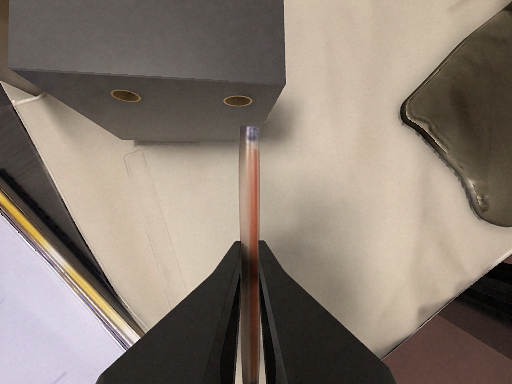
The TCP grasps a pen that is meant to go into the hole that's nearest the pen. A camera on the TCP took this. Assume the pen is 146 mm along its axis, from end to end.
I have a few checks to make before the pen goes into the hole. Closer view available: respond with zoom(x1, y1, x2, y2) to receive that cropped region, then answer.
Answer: zoom(150, 70, 310, 230)
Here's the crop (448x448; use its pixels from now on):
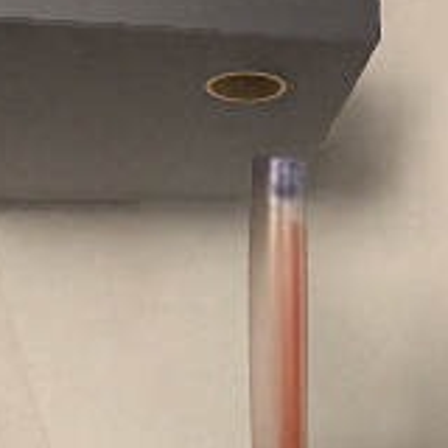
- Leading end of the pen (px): (278, 159)
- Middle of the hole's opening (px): (246, 87)
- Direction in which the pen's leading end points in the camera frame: [0.00, -1.00, -0.05]
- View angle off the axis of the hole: 66°
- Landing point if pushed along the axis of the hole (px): (277, 98)

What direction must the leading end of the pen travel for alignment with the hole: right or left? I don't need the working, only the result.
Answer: Left

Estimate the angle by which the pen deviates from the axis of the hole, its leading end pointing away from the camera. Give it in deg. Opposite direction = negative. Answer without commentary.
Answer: -5

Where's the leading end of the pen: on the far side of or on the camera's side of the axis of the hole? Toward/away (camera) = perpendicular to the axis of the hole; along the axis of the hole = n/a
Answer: Far side

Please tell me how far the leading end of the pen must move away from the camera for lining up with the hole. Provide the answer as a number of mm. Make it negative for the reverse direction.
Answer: -4.4
